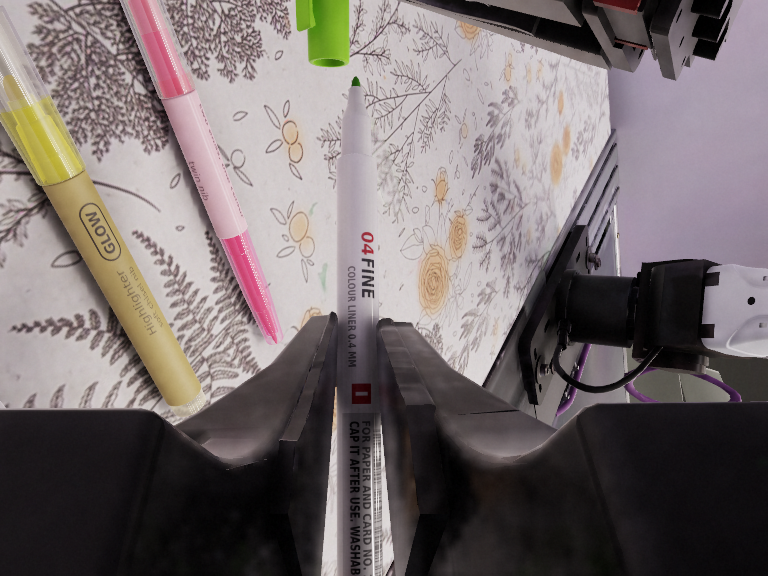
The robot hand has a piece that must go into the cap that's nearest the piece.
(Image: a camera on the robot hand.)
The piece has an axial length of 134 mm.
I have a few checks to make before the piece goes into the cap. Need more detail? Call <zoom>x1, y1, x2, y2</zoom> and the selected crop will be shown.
<zoom>280, 10, 480, 210</zoom>
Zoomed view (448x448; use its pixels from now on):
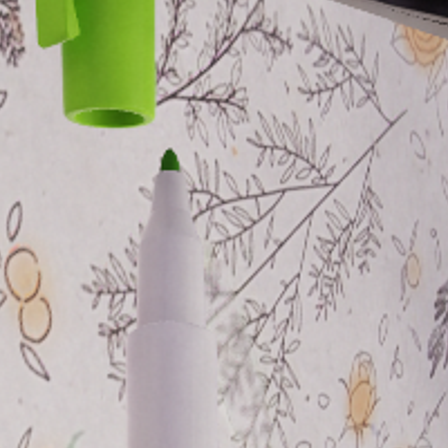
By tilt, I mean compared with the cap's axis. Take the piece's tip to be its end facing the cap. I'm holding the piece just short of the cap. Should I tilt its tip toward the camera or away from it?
Toward the camera.
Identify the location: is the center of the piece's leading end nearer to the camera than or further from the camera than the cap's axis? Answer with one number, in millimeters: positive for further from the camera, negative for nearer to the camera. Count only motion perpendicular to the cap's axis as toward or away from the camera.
-7.9
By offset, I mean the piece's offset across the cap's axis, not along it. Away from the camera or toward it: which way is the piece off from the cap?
toward
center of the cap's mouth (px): (109, 117)
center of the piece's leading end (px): (169, 149)
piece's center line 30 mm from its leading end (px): (171, 393)
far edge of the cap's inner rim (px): (110, 125)
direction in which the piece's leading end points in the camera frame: [-0.02, -0.98, 0.20]
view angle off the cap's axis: 78 degrees
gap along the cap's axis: 5.2 mm
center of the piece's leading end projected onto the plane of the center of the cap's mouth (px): (169, 102)
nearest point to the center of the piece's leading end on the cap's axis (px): (110, 161)
